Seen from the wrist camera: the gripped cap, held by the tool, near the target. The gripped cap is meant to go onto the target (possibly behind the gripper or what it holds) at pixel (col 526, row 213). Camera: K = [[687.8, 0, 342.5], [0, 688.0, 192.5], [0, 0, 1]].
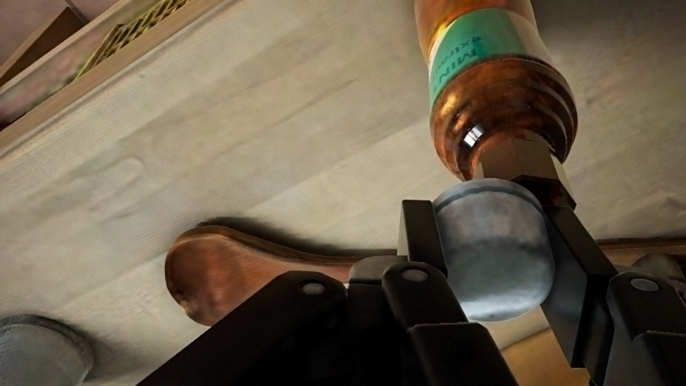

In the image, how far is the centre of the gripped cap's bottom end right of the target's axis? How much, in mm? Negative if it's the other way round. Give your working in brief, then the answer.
Leading end at [482, 225], target at [526, 213]
Gap along the axis ≈ 5.0 mm
Pushed straight on, it lands at [480, 212]
Its miss has a component of 45.3 px left
Scale that way ≈ 4.07 px/mm
Offset = 45.3 / 4.07 = 11.1 mm
=> -11.1

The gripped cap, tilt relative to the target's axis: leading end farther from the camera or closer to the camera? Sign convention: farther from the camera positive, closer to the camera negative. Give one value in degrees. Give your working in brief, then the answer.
If it were straight, the gripped cap would be seen about 41° from end-on
It's seen about 42° from end-on
Its rear end leans 42 - 41 = 1° farther from the camera, so its leading end points closer to the camera
=> -1

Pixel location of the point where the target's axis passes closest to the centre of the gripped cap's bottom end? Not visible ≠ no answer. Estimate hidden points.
[530, 226]

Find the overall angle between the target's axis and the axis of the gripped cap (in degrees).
1
